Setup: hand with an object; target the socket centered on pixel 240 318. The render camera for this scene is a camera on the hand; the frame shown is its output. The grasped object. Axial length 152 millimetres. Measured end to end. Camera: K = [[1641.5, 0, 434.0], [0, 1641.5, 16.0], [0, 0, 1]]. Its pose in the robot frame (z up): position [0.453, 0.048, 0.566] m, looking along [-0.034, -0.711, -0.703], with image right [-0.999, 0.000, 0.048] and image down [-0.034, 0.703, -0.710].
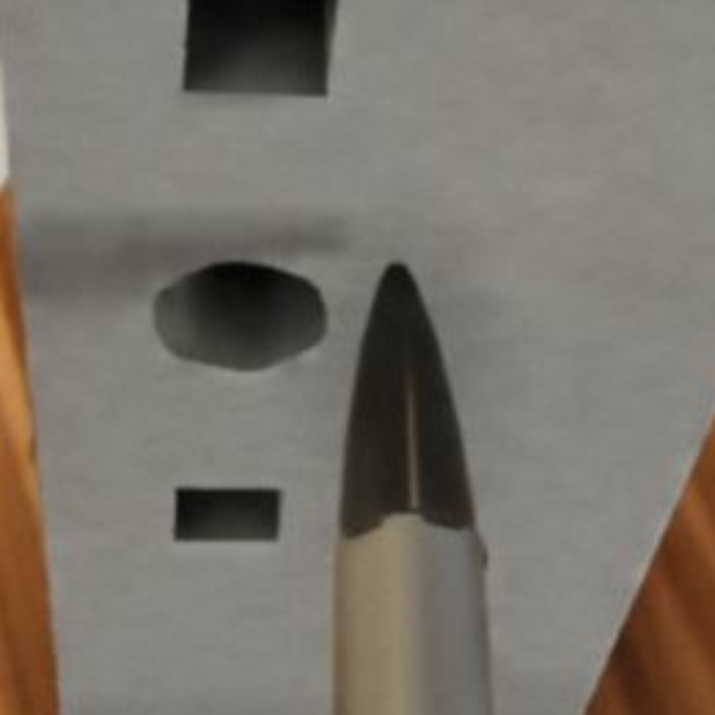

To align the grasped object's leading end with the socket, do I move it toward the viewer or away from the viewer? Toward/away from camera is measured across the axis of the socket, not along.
away
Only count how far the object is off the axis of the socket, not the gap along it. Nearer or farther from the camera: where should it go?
farther
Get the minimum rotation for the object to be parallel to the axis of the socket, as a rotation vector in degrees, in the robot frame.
[0, 0, 1]
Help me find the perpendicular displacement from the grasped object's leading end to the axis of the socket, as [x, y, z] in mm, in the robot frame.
[9.8, 0.6, -9.4]
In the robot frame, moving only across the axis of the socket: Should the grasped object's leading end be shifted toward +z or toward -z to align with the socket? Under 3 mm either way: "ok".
-z
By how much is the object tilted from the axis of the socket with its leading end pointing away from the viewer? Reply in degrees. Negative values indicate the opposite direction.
0.1
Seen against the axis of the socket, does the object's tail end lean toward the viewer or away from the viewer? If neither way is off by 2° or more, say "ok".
ok
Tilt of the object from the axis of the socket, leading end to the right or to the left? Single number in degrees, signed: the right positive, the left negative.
0.7
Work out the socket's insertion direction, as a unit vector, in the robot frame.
[0.06, -1.00, 0.00]
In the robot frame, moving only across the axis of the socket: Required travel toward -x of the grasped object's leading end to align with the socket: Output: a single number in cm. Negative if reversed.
-0.98
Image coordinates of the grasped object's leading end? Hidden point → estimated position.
(396,269)
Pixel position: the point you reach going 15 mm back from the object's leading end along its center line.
(405,494)
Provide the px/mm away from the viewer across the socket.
8.8
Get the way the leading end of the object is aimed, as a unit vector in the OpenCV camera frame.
[-0.05, -0.70, 0.71]
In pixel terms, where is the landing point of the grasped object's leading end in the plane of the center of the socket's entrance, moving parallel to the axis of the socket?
(394,227)
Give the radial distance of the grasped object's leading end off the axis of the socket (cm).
1.36
